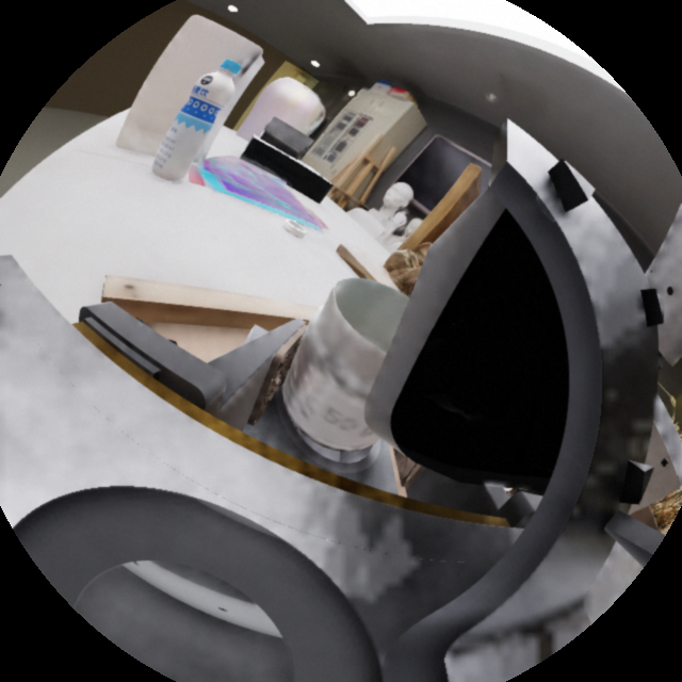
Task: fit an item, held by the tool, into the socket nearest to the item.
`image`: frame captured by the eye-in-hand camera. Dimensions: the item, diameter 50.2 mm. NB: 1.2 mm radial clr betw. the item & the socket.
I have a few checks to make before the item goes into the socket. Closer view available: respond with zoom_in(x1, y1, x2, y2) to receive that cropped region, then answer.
zoom_in(230, 280, 480, 530)
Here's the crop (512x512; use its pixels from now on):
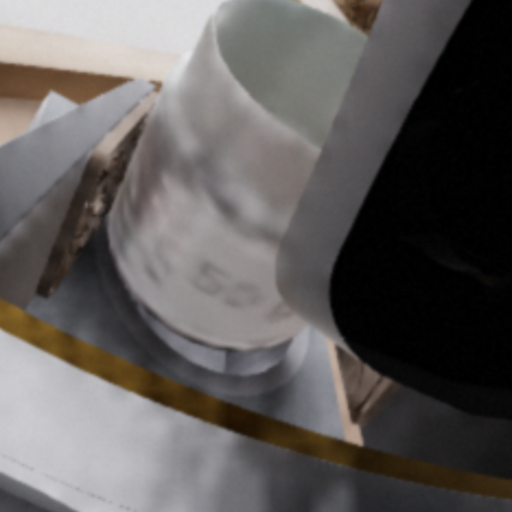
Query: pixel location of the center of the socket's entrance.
(213, 273)
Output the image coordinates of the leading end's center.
(219, 249)
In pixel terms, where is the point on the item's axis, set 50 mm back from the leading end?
(337, 76)
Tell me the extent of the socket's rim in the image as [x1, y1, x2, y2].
[115, 184, 295, 375]
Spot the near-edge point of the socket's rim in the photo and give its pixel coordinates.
(150, 327)
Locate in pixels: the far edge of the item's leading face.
(274, 198)
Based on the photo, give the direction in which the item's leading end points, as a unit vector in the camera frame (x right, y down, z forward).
[-0.39, 0.70, 0.59]
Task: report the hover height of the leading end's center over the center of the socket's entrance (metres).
0.0101 m
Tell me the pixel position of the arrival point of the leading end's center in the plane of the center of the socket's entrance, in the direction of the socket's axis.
(193, 272)
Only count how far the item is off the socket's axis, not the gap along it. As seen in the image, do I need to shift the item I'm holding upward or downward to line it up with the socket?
downward
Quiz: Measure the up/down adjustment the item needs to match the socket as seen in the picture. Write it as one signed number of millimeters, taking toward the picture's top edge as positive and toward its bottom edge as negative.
-3.1 mm
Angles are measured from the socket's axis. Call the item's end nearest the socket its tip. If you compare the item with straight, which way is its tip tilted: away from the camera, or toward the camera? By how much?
Away from the camera, 12 degrees
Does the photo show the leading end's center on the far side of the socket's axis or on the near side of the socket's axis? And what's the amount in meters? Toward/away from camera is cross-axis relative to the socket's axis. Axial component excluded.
near side, 0.0053 m
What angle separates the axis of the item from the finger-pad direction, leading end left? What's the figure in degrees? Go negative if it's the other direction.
0
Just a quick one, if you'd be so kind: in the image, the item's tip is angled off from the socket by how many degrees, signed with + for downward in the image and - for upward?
+9°
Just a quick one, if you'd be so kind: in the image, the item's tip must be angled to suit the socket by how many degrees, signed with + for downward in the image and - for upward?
-9°
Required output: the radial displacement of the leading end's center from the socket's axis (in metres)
0.0062 m
